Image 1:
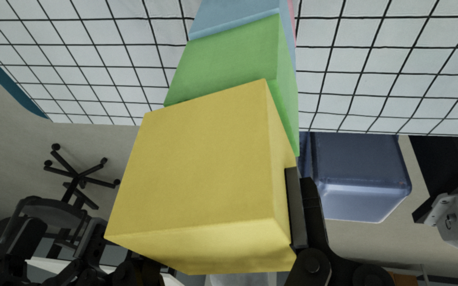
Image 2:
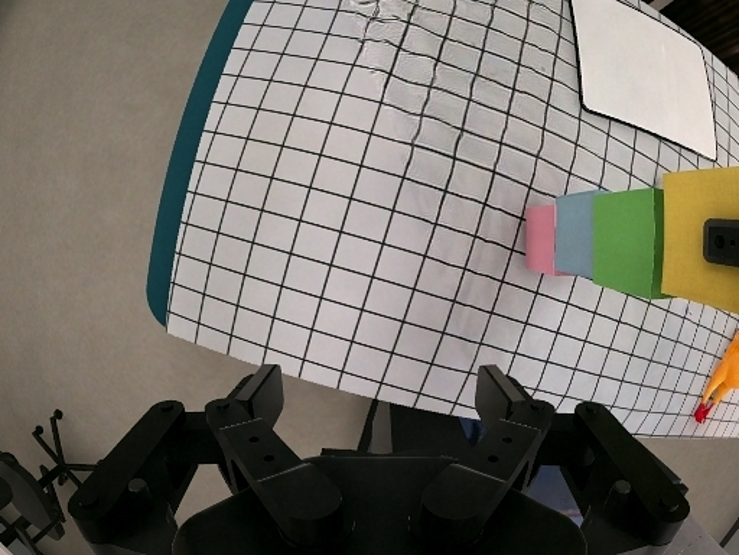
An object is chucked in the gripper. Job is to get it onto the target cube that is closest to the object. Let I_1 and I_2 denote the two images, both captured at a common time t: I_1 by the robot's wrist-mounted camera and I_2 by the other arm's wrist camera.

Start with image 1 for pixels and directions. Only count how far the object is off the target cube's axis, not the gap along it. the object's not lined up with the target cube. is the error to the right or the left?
to the left
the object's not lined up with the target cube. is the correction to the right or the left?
to the right
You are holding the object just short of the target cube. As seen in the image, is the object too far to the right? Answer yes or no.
No
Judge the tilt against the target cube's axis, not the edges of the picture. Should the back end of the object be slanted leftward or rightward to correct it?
It should be slanted leftward.
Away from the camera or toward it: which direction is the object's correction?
Away from the camera.
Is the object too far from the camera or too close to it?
Too close to the camera, by 5.2 mm.
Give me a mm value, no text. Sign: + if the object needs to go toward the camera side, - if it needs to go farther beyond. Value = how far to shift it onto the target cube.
-5.2
